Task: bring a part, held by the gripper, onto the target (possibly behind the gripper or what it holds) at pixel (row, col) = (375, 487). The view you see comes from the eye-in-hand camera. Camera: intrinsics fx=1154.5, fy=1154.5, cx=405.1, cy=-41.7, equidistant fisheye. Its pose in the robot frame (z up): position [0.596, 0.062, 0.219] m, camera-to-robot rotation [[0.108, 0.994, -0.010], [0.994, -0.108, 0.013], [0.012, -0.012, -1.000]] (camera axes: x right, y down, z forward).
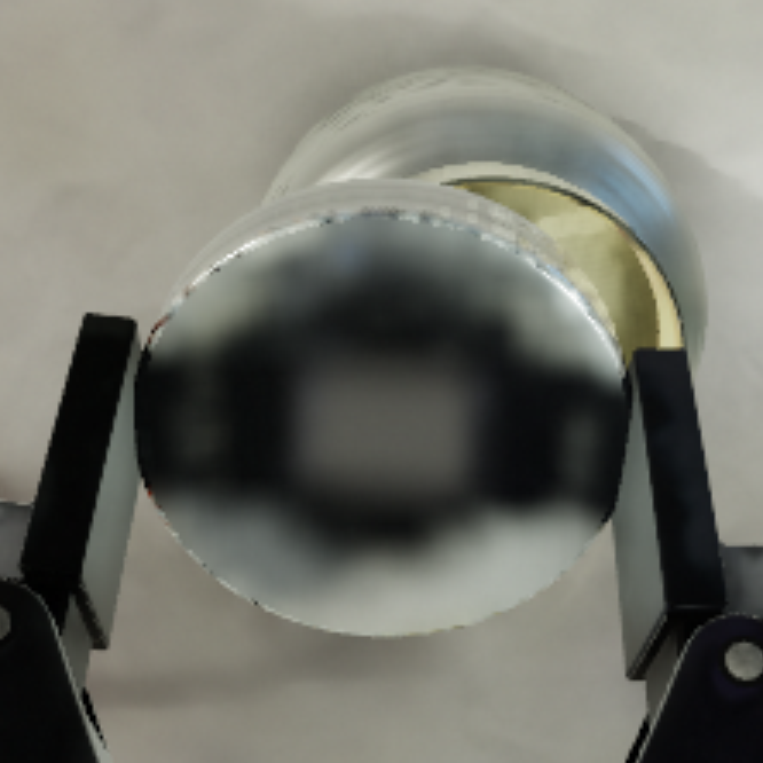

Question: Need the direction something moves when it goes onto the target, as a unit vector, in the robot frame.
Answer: [0.00, 0.00, -1.00]
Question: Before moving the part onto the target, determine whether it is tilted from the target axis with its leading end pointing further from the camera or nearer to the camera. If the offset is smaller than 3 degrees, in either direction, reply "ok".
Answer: Nearer
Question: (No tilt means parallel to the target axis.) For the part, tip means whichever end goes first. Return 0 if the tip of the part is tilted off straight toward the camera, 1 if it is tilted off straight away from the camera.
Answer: 0
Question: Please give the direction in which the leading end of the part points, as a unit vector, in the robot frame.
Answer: [-0.12, 0.03, -0.99]
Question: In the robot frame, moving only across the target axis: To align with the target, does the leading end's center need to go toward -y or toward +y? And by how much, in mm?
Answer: 14.4 mm +y
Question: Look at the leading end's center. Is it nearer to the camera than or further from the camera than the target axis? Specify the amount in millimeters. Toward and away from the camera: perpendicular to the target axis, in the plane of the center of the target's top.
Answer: 2.2 mm nearer
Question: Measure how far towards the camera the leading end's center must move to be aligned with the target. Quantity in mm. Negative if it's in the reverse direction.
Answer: -2.2
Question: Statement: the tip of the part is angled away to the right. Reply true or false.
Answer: true
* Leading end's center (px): (384,400)
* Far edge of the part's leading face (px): (410,586)
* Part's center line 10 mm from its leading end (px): (382,436)
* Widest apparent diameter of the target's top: 408 px
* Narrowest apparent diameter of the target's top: 372 px
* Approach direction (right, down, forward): [-0.01, 0.01, 1.00]
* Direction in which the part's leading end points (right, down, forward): [0.01, -0.11, 0.99]
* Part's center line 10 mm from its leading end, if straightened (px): (384,428)
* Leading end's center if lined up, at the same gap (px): (493,403)
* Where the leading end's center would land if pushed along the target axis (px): (385,372)
